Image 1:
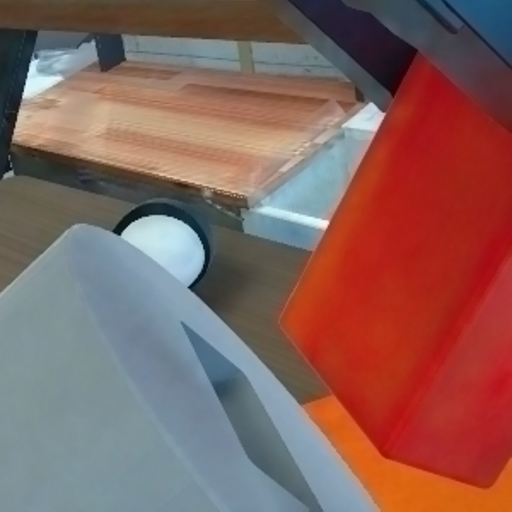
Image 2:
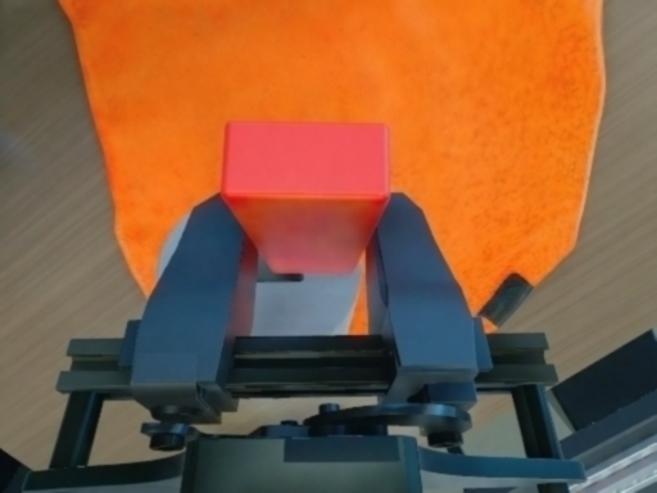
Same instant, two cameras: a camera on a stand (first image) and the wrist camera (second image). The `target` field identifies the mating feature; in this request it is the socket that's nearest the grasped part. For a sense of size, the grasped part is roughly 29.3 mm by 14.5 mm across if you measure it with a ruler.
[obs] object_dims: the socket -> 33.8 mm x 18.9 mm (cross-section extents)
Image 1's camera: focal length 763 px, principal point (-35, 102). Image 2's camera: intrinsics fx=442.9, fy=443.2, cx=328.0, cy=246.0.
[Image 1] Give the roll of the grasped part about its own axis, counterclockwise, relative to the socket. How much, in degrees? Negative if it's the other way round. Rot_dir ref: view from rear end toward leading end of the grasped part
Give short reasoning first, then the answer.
Across its leading end, its midline runs from (319, 382) to (416, 414)
Matched to the socket, that would run from (320, 384) to (414, 412)
So it's rolled about 3° clockwise
=> -3

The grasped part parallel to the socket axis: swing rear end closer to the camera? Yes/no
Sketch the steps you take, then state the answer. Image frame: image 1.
If it were straight, the grasped part would be seen about 83° from end-on
It's seen about 70° from end-on
Its rear end leans 83 - 70 = 13° closer to the camera, so its leading end points farther from the camera
=> No

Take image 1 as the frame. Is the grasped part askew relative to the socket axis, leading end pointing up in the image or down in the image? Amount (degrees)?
18° down

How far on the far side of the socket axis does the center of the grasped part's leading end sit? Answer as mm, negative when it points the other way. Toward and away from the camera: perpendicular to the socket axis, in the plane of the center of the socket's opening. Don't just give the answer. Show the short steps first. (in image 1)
Image 1: leading end at (368, 398), socket at (247, 411)
Image 2: leading end at (313, 254), socket at (261, 261)
Let g be the gap along the axis, d the offset away from image 1's camera, and s the offset downward in image 1
s ≈ 8.3 mm
In image 1 it looks 13.3 mm out along the axis: 0.97 g + 0.23 d - 0.01 s = 13.3
In image 2 it looks 18.9 mm across the axis (right is positive): -0.61 d + 0.79 s = 18.9
Solving: g = 18.6 mm, d = -20.2 mm
=> -20.2
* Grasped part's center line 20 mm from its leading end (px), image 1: (442, 267)
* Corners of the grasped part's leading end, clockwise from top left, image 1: (272, 322), (358, 351), (493, 498), (381, 462)
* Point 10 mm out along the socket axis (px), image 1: (293, 373)
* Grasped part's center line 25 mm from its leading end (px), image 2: (312, 238)
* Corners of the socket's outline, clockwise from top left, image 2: (220, 242), (302, 242), (303, 281), (216, 282)
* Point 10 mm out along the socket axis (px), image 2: (260, 248)
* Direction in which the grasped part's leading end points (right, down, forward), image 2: [-0.02, 0.21, 0.98]
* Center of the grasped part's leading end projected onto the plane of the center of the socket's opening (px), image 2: (311, 279)
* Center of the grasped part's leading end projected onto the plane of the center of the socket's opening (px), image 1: (261, 481)
